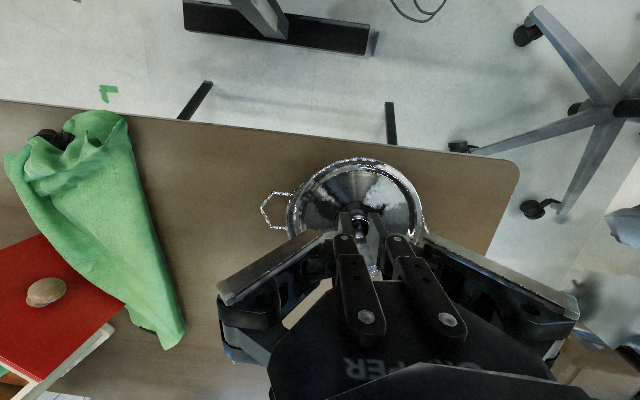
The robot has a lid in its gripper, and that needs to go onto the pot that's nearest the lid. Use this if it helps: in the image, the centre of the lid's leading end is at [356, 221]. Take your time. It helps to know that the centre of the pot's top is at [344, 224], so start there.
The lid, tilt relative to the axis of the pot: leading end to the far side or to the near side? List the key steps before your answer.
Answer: If it were straight, the lid would be seen about 27° from end-on
It's seen about 20° from end-on
Its back end leans 27 - 20 = 7° to the near side, so its leading end points to the far side
So: far side
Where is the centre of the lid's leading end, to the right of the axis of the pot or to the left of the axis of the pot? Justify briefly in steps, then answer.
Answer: Leading end at [356, 221], pot at [344, 224]
Gap along the axis ≈ 10.0 mm
Pushed straight on, it lands at [355, 216]
Its miss has a component of 12.5 px right
Scale that way ≈ 1.21 px/mm
Offset = 12.5 / 1.21 = 10.3 mm
So: right
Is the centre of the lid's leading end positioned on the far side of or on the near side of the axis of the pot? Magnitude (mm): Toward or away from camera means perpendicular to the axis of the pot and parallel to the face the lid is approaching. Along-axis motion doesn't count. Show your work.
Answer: Leading end at [356, 221], pot at [344, 224]
Gap along the axis ≈ 10.0 mm
Pushed straight on, it lands at [355, 216]
Its miss has a component of 7.3 px to the near side
Scale that way ≈ 1.08 px/mm
Offset = 7.3 / 1.08 = 6.8 mm
So: near side, 6.8 mm
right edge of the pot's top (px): [406, 218]
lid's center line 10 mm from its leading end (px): [358, 226]
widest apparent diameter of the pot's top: 120 px
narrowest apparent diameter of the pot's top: 107 px
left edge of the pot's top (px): [286, 230]
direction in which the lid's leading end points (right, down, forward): [0.06, -0.25, 0.97]
